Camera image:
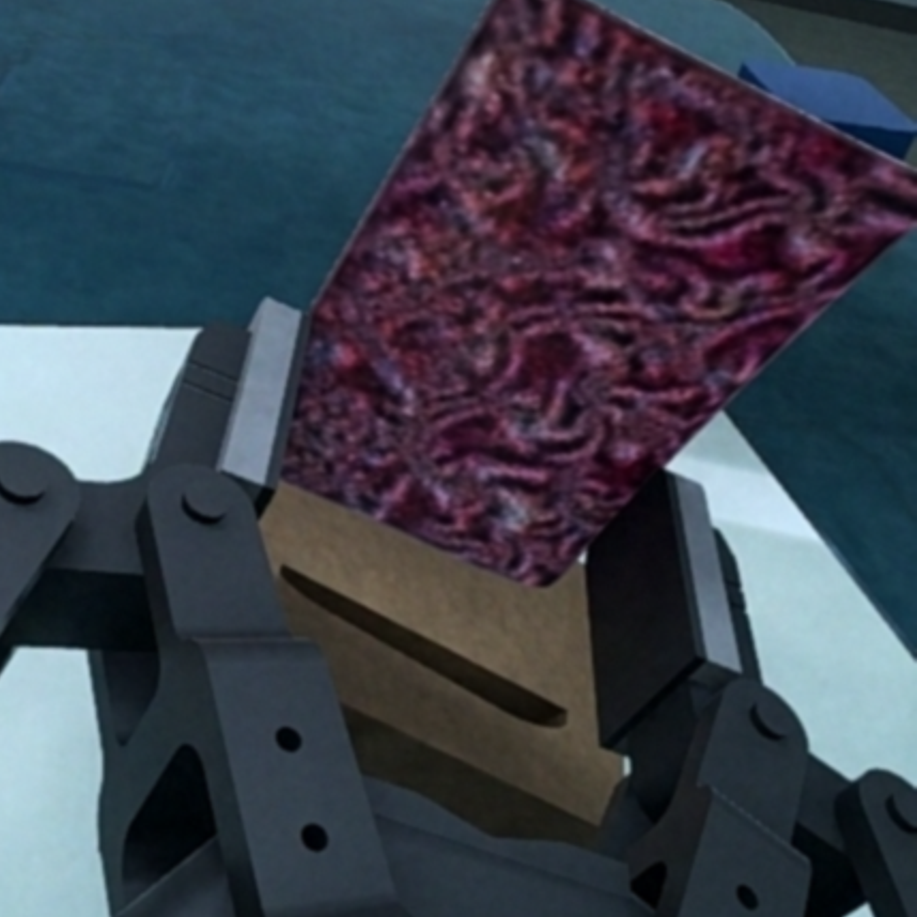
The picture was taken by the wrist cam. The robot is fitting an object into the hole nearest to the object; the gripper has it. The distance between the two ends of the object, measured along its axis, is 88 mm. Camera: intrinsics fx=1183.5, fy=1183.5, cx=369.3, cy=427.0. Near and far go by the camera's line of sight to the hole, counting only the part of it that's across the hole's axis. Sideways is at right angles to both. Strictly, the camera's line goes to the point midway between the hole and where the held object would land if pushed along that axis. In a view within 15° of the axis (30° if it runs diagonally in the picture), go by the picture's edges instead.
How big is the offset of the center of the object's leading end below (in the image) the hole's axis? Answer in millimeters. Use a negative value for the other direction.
-20.2

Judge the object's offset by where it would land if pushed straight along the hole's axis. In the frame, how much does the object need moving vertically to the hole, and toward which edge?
20.2 mm, toward the bottom edge

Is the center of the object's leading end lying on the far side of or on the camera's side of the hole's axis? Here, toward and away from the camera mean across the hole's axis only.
Camera's side

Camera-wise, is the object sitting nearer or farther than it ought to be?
nearer

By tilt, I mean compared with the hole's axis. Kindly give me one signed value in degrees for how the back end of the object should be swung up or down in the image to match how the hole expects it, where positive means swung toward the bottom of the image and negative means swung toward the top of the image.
+8°

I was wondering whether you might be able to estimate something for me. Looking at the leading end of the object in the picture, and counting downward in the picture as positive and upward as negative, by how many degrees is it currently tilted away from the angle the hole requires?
+8°

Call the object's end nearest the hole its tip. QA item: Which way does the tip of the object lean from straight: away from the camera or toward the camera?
The tip leans 4° away from the camera.

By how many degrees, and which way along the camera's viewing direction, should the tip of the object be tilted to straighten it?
4° toward the camera

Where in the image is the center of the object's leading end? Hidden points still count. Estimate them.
[393, 527]

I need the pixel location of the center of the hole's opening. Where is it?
[429, 656]

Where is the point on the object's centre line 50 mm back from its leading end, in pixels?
[561, 316]

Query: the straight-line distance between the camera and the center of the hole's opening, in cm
20.4 cm

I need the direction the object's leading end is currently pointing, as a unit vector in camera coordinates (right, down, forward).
[-0.42, 0.60, 0.68]

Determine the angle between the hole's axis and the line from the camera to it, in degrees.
45°

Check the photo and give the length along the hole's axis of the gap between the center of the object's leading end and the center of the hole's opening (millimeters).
17.4 mm

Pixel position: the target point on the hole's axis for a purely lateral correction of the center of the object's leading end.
[493, 613]

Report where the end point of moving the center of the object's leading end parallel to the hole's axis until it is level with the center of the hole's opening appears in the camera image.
[334, 575]

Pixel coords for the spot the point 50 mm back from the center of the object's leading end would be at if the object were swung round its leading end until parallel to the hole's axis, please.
[611, 348]
